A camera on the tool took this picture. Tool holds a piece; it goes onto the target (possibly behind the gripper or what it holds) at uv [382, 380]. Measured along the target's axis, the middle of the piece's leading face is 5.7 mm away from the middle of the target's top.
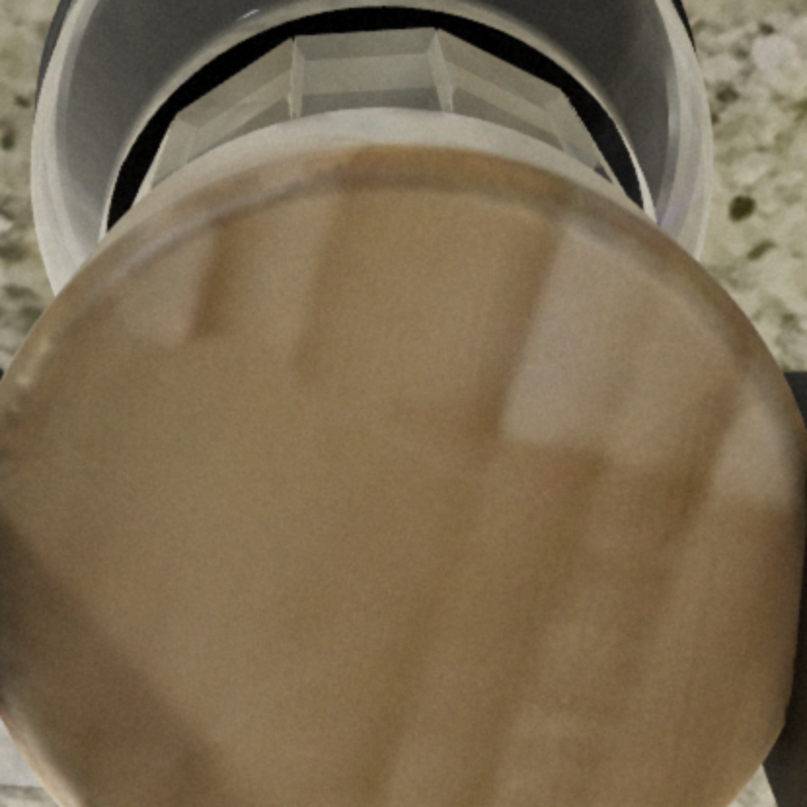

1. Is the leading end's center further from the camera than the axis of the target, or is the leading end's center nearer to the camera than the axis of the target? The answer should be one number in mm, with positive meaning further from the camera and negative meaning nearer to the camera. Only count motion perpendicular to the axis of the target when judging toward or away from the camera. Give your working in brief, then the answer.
Leading end at (379,463), target at (382,380)
Gap along the axis ≈ 5.7 mm
Pushed straight on, it lands at (376,429)
Its miss has a component of 49.0 px further from the camera
Scale that way ≈ 12.64 px/mm
Offset = 49.0 / 12.64 = 3.9 mm
Answer: 3.9
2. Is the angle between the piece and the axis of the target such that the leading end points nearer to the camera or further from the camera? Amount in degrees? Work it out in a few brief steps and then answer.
If it were straight, the piece would be seen about 26° from end-on
It's seen about 18° from end-on
Its back end leans 26 - 18 = 8° nearer to the camera, so its leading end points further from the camera
Answer: 8° further
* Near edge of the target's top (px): (361,83)
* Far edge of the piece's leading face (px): (402,782)
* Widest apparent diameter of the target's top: 594 px
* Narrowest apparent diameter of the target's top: 542 px
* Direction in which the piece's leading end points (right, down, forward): [0.07, -0.26, 0.96]
